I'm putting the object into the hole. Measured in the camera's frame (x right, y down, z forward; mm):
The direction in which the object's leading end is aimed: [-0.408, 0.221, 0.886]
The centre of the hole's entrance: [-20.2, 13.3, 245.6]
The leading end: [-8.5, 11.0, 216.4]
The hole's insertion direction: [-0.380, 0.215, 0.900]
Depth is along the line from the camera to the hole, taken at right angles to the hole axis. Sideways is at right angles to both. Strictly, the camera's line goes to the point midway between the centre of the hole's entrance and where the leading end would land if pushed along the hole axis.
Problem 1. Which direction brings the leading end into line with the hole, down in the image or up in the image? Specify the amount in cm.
up, 0.38 cm
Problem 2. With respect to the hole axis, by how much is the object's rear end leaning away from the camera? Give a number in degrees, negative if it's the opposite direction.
2
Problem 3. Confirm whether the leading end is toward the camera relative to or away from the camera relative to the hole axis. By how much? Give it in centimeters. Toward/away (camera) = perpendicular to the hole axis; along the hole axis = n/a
toward, 0.25 cm
